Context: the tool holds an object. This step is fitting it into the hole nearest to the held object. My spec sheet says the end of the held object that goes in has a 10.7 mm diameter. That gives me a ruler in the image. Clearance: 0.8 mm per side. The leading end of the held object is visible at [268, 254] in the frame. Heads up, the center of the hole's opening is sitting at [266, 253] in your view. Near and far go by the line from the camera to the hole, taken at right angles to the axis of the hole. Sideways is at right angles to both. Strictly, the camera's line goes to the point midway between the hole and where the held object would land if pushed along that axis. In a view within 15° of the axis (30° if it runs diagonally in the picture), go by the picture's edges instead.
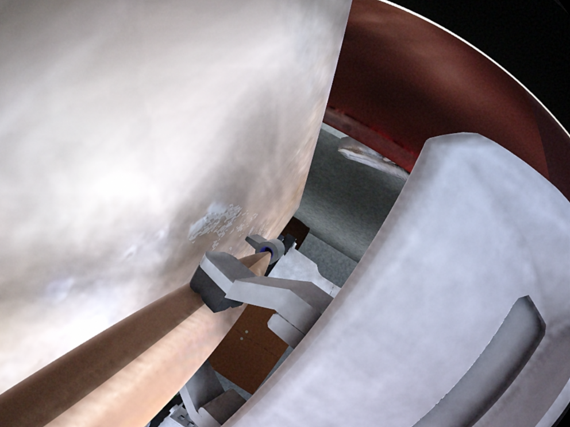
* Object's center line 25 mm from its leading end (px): [262, 259]
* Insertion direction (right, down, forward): [0.22, 0.03, 0.98]
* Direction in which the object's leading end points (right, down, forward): [0.16, 0.00, 0.99]
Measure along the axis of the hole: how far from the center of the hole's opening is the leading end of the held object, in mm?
Can't tell exactly from this far: probably 0 to 25 mm. A closer look would settle it.
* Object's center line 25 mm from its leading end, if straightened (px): [261, 258]
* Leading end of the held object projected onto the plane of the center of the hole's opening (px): [268, 254]
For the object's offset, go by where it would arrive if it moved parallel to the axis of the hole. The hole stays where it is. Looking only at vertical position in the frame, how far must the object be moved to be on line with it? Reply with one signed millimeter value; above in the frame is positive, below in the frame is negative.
+2 mm
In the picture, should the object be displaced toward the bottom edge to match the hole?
No
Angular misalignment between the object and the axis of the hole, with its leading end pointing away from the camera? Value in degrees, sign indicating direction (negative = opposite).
2
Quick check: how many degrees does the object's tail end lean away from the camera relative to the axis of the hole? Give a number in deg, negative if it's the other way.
-2
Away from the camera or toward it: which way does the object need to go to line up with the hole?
away
